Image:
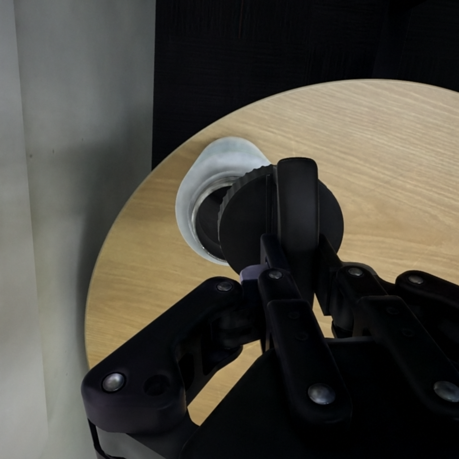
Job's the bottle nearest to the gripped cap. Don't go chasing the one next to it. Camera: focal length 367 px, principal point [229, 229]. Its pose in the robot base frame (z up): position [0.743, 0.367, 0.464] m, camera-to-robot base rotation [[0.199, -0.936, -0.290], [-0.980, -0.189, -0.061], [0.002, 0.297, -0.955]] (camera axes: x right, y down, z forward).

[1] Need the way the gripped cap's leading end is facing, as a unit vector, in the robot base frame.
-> [0.05, 0.04, -1.00]
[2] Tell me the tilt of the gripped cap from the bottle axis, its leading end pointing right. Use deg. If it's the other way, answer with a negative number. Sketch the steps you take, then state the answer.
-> Leading end at [275, 221]
50 mm back along its center line: [292, 256]
If it were straight, that would be at [289, 250]
The difference has a component of 1.9 px right
At about 2.16 px/mm, that's 1.9 / 2.16 = 0.9 mm
Its back end leans asin(0.9 / 50) = 1° that way, so its leading end points left
Final answer: -1
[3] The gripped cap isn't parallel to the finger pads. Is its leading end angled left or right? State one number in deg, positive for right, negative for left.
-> -1
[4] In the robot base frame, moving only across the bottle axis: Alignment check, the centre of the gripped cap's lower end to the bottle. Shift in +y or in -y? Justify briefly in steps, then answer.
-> Move right ≈ -26.0 mm, along [0.42, -0.91, 0.00]
Move away from the camera ≈ 4.8 mm, along [-0.91, -0.42, 0.00]
y: -26.0 × -0.91 + 4.8 × -0.42 = 21.6 mm
Final answer: +y
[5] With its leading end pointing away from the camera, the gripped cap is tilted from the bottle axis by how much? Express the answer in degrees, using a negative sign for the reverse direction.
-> -4
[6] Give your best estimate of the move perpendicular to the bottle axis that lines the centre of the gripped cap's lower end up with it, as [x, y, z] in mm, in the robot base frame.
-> [-15.4, 21.6, 0.0]
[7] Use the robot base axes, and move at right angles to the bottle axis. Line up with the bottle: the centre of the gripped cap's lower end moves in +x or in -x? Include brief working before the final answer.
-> Move right ≈ -26.0 mm, along [0.42, -0.91, 0.00]
Move away from the camera ≈ 4.8 mm, along [-0.91, -0.42, 0.00]
x: -26.0 × 0.42 + 4.8 × -0.91 = -15.3 mm
Final answer: -x
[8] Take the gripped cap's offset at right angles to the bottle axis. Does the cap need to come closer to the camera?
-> No.
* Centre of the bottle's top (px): [234, 224]
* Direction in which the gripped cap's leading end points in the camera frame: [-0.03, -0.35, 0.94]
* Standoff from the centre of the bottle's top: 28.7 mm
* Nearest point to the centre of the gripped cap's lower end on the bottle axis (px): [235, 238]
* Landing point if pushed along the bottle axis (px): [270, 209]
